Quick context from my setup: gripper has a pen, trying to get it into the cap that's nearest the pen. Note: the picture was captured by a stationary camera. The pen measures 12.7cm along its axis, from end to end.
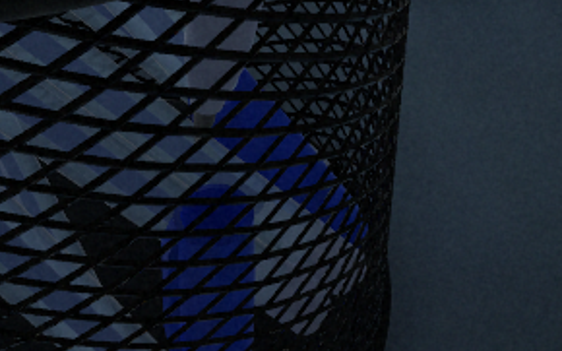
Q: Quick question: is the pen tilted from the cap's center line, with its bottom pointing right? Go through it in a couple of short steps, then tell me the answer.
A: Bottom at x=198, y=147
10 mm back along its center line: x=212, y=73
If it were straight, that would be at x=194, y=73
The difference has a component of 17.5 px right
At about 10.5 px/mm, that's 17.5 / 10.5 = 1.7 mm
Its back end leans asin(1.7 / 10) = 10° that way, so its bottom points left
So: no

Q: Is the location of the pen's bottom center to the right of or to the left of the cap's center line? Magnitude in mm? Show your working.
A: Bottom at x=198, y=147, cap at x=213, y=213
Gap along the axis ≈ 15.9 mm
Pushed straight in, it lands at x=203, y=250
Its miss has a component of 12.0 px left
Scale that way ≈ 8.93 px/mm
Offset = 12.0 / 8.93 = 1.3 mm
So: 1.3 mm left

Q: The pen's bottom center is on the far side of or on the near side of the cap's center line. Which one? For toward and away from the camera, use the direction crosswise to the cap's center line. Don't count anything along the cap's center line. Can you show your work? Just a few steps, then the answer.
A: Bottom at x=198, y=147, cap at x=213, y=213
Gap along the axis ≈ 15.9 mm
Pushed straight in, it lands at x=203, y=250
Its miss has a component of 35.7 px to the near side
Scale that way ≈ 7.15 px/mm
Offset = 35.7 / 7.15 = 5.0 mm
So: near side
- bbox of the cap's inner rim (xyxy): [180, 188, 246, 240]
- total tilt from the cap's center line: 10°
